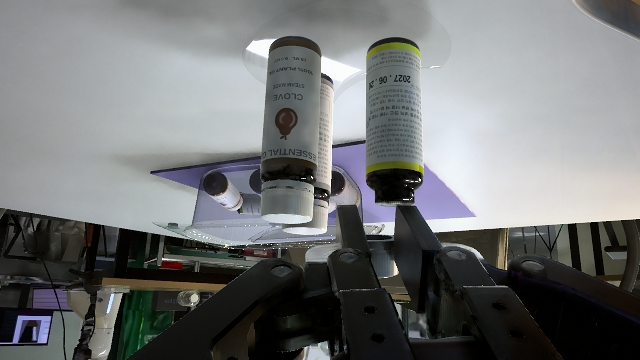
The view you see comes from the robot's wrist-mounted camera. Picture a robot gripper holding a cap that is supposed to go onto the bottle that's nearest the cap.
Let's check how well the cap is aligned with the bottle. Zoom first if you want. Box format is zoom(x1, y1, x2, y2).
zoom(300, 150, 450, 300)
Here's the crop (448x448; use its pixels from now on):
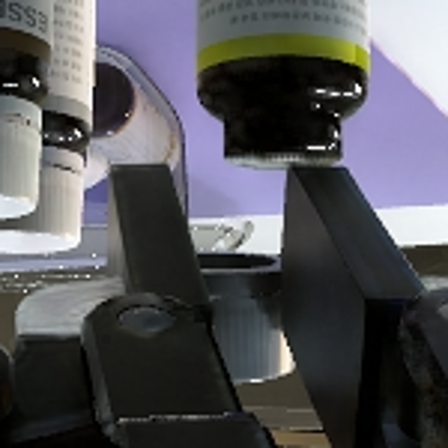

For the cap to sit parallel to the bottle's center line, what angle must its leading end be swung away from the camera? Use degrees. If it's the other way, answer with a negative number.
16

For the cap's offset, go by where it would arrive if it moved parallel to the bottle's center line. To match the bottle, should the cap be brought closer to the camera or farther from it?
Farther

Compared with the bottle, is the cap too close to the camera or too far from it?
Too close

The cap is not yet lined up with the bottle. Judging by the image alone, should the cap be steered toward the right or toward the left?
Toward the right
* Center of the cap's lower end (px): (213, 260)
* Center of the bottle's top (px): (282, 158)
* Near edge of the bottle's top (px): (283, 144)
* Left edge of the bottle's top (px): (222, 157)
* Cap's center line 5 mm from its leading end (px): (213, 298)
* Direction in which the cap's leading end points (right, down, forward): [0.00, -1.00, -0.01]
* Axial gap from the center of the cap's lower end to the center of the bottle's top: 14.9 mm
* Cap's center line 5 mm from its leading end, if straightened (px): (213, 299)
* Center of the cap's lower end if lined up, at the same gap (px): (283, 267)
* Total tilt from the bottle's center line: 16°
